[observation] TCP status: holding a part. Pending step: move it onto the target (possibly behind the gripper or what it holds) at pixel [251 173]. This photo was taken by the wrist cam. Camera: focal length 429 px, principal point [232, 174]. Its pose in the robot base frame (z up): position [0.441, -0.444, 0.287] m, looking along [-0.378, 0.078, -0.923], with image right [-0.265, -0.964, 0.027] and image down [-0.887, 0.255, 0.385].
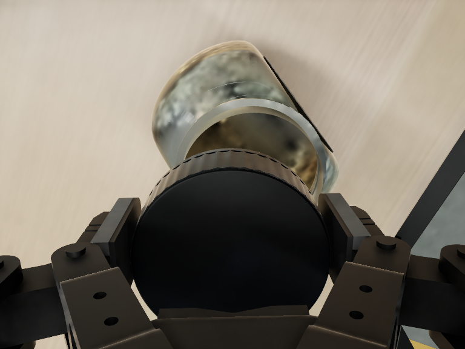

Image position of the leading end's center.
[230, 234]
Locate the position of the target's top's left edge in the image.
[175, 181]
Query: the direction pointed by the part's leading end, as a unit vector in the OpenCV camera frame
[-0.02, -0.32, 0.95]
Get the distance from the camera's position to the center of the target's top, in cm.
17.7 cm
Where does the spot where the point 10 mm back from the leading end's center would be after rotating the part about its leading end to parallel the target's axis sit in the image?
[231, 249]
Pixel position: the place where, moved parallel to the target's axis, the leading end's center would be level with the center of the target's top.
[228, 198]
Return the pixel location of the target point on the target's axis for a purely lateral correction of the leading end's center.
[256, 206]
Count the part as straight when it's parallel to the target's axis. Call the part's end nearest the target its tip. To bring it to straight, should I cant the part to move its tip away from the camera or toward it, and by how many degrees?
Tip toward the camera, 4°
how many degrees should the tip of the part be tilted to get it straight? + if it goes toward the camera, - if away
+4°
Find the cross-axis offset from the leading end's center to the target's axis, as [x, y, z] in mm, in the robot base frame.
[8.3, -11.8, 0.0]
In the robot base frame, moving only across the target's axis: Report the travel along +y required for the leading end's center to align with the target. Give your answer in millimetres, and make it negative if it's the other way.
-11.8
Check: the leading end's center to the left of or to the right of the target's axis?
left
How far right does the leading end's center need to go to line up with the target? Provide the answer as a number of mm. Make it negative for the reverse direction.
10.3
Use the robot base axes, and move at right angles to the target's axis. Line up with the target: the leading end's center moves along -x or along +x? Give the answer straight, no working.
+x
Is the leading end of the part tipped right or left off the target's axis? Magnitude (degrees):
0°
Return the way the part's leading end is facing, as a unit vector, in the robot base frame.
[-0.06, 0.01, -1.00]
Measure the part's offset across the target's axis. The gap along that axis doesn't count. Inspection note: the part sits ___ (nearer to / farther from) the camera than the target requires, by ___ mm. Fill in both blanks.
Farther from, 10.1 mm
